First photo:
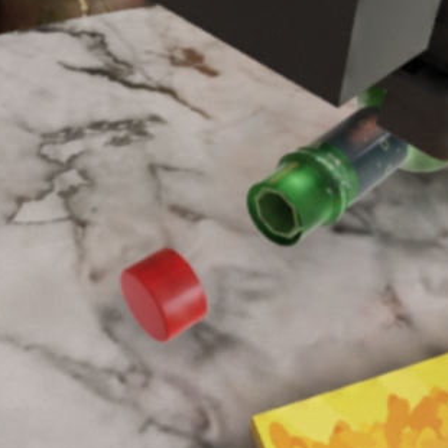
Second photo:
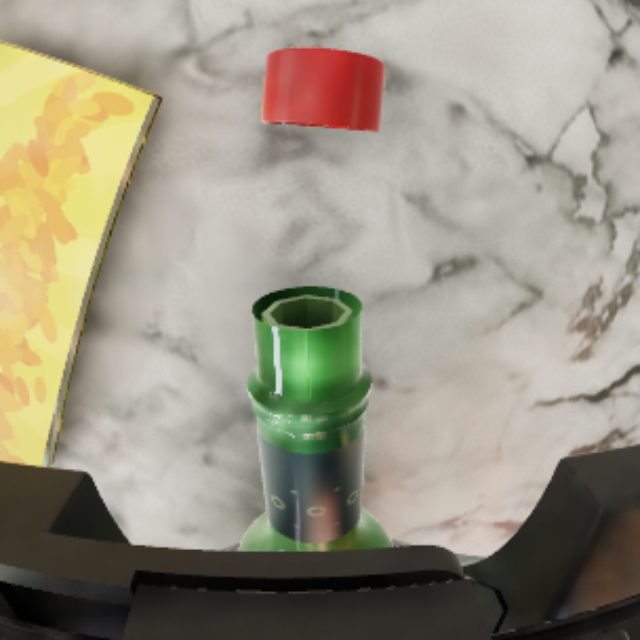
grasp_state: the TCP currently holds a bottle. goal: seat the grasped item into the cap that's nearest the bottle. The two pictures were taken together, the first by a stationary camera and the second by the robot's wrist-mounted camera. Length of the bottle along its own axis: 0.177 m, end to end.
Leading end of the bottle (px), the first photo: x=273, y=214
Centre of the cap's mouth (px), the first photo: x=181, y=283
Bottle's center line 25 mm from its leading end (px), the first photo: x=322, y=179
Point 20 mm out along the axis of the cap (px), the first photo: x=234, y=251
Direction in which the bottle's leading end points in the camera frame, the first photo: [-0.65, 0.46, -0.60]
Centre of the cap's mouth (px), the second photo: x=320, y=125
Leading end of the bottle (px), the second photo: x=306, y=305
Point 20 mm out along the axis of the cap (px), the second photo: x=312, y=224
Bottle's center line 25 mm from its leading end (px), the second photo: x=310, y=407
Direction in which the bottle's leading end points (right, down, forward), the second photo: [-0.03, -0.92, -0.39]
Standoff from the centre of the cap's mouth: 35.6 mm
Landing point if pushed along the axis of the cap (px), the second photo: x=322, y=125
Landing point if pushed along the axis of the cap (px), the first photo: x=181, y=269
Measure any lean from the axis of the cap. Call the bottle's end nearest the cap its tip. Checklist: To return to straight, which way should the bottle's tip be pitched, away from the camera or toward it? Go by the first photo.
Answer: The tip should be pitched 5° away from the camera.
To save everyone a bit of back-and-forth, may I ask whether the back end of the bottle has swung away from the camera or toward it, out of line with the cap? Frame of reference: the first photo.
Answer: Away
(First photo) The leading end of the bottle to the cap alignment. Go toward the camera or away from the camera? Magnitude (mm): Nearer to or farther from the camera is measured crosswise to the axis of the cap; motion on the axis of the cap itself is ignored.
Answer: 5.0 mm away
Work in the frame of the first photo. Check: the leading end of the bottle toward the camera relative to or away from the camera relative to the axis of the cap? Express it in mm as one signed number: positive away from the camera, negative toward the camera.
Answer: -5.0
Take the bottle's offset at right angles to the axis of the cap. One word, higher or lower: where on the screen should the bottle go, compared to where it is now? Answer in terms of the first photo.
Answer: lower
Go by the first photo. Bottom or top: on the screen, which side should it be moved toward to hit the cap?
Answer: bottom
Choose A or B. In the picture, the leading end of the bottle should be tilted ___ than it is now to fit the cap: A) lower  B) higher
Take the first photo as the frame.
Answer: B
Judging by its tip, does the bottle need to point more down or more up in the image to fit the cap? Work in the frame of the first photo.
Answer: up
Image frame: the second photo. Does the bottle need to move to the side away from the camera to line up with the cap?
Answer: Yes
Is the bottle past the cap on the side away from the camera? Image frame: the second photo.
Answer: No
